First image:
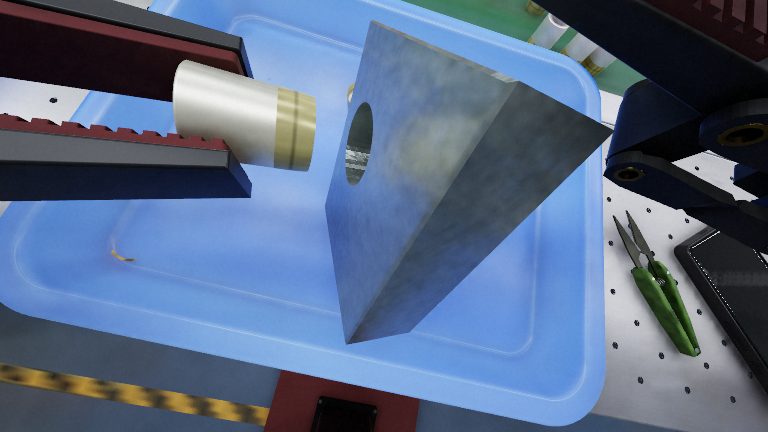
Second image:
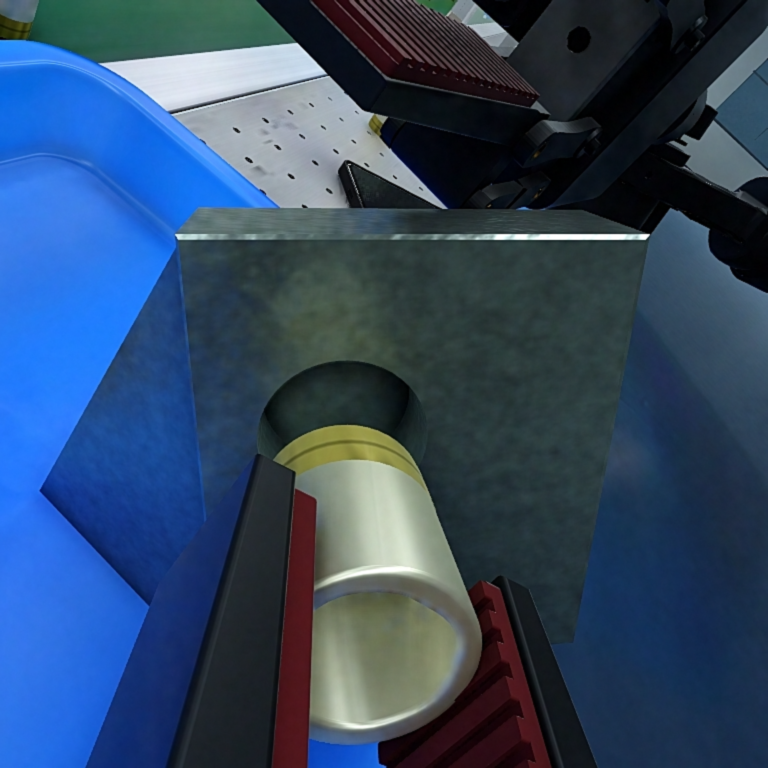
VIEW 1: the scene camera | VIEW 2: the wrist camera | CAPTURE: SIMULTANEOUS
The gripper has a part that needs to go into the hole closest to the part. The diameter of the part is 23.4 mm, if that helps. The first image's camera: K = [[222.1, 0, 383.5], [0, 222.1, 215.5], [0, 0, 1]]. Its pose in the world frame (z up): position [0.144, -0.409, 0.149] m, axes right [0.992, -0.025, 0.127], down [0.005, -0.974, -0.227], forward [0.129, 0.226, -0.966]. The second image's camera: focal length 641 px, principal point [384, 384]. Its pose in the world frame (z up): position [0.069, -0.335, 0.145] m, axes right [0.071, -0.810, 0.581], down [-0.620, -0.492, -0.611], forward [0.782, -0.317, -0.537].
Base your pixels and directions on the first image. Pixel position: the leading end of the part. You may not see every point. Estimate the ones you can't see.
[309, 135]
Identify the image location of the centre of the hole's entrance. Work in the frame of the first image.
[357, 145]
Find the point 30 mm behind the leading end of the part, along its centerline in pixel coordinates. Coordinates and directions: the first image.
[189, 111]
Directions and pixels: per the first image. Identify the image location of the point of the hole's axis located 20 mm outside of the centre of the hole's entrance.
[295, 132]
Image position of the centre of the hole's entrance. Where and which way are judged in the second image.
[343, 440]
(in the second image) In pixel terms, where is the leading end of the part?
[341, 497]
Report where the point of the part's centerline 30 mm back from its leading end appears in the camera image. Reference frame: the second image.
[369, 664]
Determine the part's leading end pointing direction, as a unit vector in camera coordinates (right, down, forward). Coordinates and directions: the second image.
[-0.15, -0.39, 0.91]
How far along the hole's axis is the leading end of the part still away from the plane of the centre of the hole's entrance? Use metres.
0.0156 m
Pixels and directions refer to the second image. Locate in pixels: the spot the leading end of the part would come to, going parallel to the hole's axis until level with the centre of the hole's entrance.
[334, 444]
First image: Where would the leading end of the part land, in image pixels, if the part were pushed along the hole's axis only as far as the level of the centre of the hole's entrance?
[355, 145]
